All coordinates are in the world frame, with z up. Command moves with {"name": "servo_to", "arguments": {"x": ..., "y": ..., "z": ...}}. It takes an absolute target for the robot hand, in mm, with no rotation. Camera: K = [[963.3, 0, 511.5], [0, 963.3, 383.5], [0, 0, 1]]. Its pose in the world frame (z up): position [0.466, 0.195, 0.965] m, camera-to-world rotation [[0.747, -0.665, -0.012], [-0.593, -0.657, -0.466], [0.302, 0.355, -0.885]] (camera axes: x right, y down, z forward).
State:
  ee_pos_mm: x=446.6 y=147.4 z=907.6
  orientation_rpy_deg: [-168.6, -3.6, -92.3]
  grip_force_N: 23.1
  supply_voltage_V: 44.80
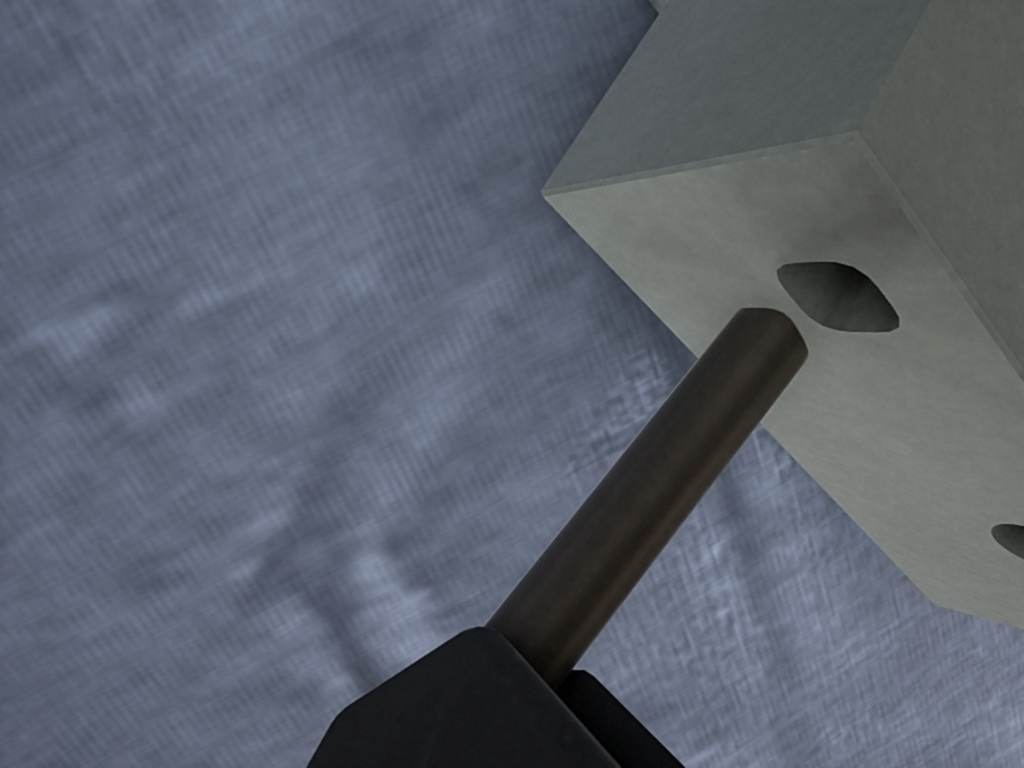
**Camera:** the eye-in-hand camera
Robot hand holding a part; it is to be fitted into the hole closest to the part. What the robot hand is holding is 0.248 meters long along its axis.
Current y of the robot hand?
147.4
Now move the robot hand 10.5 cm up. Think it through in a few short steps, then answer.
Now at x=446.6 y=147.4 z=907.6
Move by x=0.0 y=0.0 z=105.0
x: 446.6 + 0.0 = 446.6
y: 147.4 + 0.0 = 147.4
z: 907.6 + 105.0 = 1012.6
Answer: {"name": "servo_to", "arguments": {"x": 446.6, "y": 147.4, "z": 1012.6}}
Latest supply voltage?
44.80 V
